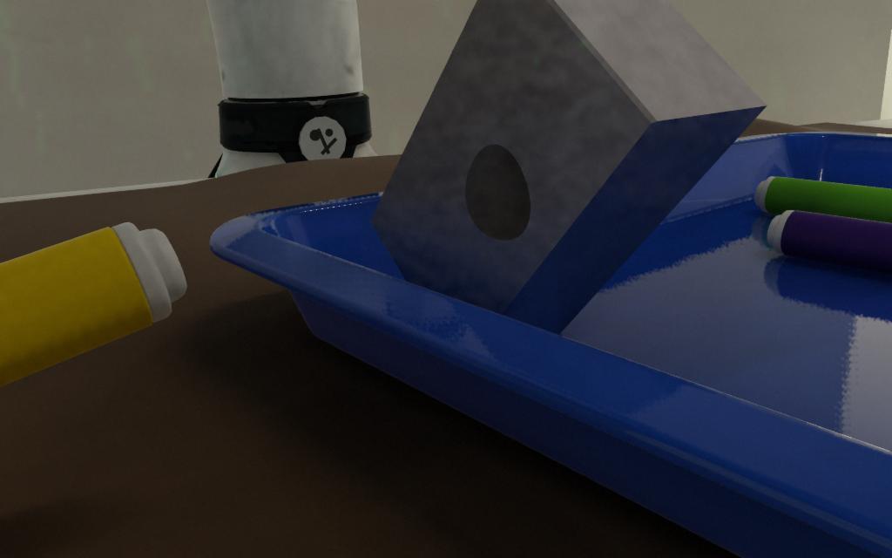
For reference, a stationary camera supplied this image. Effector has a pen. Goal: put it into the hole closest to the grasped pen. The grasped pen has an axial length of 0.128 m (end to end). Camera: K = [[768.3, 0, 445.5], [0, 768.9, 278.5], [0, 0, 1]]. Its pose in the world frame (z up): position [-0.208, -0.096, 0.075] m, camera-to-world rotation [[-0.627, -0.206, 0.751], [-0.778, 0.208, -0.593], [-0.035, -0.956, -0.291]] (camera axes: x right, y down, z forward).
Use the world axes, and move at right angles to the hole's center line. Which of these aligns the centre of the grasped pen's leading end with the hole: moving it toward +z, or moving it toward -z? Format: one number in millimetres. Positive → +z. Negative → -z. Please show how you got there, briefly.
Move toward the bottom of the picture ≈ -0.6 mm, along [-0.25, 0.00, -0.97]
Move further from the camera ≈ 1.6 mm, along [0.97, 0.00, -0.25]
z: -0.6 × -0.97 + 1.6 × -0.25 = 0.2 mm
Answer: 0.2

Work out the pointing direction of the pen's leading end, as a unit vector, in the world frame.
[-0.10, -0.97, 0.20]

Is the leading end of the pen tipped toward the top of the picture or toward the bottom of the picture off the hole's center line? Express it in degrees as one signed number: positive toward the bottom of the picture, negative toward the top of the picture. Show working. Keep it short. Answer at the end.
Leading end at (174, 260)
20 mm back along its center line: (35, 313)
If it were straight, that would be at (29, 289)
The difference has a component of 24.8 px toward the bottom of the picture
At about 7.31 px/mm, that's 24.8 / 7.31 = 3.4 mm
Its tail end leans asin(3.4 / 20) = 10° that way, so its leading end points toward the top of the picture
Answer: -10

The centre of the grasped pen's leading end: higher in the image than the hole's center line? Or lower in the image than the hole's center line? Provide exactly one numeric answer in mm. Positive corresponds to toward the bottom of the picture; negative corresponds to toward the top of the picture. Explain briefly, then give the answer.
Leading end at (174, 260), hole at (496, 194)
Gap along the axis ≈ 67.2 mm
Pushed straight in, it lands at (501, 196)
Its miss has a component of 2.8 px toward the bottom of the picture
Scale that way ≈ 4.94 px/mm
Offset = 2.8 / 4.94 = 0.6 mm
Answer: 0.6

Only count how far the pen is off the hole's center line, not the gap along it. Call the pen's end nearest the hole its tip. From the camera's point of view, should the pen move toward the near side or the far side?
Toward the far side.

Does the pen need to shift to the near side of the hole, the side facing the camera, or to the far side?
far

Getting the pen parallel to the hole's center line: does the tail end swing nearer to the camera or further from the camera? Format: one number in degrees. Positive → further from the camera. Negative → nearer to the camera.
-9

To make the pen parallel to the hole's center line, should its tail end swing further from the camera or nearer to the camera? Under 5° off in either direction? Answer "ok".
nearer

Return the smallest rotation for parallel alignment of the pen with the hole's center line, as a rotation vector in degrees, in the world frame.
[12, 0, 6]

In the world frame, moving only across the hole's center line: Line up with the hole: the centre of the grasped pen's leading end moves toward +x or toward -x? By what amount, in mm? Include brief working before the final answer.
Move toward the bottom of the picture ≈ -0.6 mm, along [-0.25, 0.00, -0.97]
Move further from the camera ≈ 1.6 mm, along [0.97, 0.00, -0.25]
x: -0.6 × -0.25 + 1.6 × 0.97 = 1.7 mm
Answer: 1.7 mm +x
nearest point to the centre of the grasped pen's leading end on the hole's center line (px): (170, 257)
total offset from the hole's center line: 1.7 mm
